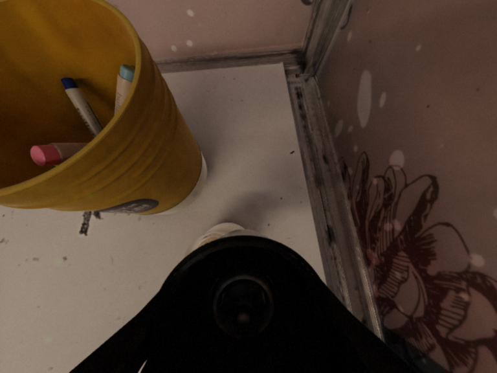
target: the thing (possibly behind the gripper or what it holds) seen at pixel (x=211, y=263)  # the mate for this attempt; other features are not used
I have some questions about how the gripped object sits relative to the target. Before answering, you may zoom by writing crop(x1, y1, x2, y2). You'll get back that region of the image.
crop(140, 163, 350, 373)
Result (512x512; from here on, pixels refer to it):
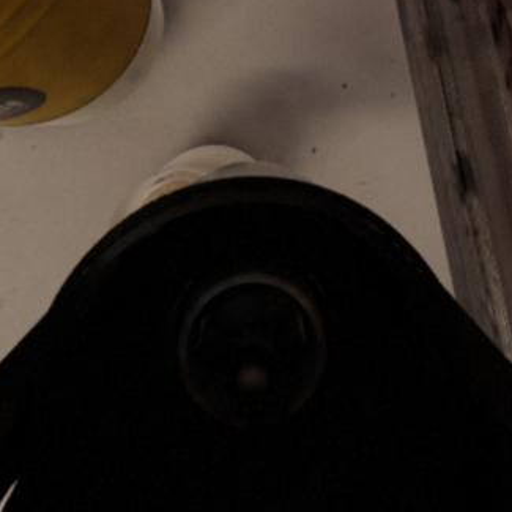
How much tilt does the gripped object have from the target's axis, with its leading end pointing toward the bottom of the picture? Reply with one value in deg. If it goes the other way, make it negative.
-11.1
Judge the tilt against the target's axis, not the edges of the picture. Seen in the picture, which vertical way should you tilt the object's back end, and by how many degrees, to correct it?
Up, 11.1°
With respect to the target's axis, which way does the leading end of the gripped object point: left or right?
left
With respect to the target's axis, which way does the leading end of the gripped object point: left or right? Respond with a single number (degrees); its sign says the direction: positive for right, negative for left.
-2.2
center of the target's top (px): [175, 244]
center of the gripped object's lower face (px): [252, 248]
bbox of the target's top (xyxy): [104, 170, 245, 324]
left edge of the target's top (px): [104, 244]
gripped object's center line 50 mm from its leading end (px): [252, 386]
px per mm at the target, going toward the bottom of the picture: 3.8
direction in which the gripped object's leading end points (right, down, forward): [-0.03, 0.06, 1.00]
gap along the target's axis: 5.2 mm
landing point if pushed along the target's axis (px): [252, 244]
